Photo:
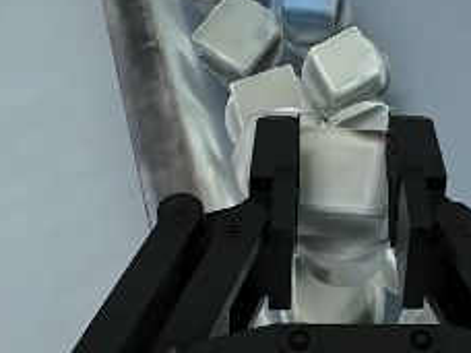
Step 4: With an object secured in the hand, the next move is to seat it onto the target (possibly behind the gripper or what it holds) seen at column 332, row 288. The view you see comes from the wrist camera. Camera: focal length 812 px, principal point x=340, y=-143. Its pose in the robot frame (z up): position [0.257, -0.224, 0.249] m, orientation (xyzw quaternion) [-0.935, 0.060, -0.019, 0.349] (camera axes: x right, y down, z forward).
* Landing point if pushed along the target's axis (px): x=343, y=279
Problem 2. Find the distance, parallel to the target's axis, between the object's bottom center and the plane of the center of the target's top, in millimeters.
Can't tell exactly when looking along the axis: roughly 25 to 48 mm. A look from the side would settle it.
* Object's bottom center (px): x=342, y=245
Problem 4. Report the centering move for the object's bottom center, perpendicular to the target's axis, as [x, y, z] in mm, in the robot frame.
[-3.0, -1.6, 0.0]
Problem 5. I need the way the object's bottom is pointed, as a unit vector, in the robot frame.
[-0.03, -0.26, -0.97]
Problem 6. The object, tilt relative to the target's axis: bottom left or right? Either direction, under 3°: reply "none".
none
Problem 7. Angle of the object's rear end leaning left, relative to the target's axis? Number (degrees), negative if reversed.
0.4
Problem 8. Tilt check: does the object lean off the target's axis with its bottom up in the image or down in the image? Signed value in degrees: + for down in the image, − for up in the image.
14.9
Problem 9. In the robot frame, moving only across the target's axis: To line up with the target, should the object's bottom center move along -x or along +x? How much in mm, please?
-x, 3 mm
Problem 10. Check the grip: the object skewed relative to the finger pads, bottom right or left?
Right
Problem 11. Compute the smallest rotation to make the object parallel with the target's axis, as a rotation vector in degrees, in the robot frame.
[15, -1, 0]
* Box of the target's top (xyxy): [291, 243, 374, 336]
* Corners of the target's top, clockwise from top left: x=291, y=253, x=363, y=243, x=374, y=324, x=298, y=336
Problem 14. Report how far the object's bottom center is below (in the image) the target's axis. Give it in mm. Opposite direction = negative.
-2
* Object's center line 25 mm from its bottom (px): x=341, y=176
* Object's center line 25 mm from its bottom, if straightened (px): x=342, y=208
